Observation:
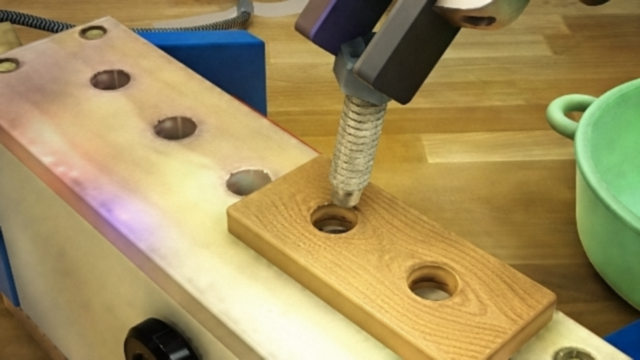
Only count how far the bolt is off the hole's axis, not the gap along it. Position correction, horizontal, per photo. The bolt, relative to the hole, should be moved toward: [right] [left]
Left
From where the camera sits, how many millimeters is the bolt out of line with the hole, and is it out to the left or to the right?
2.7 mm, to the right
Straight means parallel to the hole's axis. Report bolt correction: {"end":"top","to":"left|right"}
{"end":"top","to":"left"}
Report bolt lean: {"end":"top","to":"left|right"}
{"end":"top","to":"right"}
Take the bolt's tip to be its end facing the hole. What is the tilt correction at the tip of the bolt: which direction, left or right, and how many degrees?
Right, 8°
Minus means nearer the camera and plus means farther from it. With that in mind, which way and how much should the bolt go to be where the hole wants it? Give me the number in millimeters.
-4.6 mm
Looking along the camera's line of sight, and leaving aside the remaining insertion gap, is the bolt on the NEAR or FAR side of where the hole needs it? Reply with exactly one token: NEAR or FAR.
FAR
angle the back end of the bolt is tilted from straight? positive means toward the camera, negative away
+4°
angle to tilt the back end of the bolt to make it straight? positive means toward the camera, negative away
-4°
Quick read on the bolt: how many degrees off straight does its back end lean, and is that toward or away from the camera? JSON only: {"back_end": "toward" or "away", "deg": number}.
{"back_end": "toward", "deg": 4}
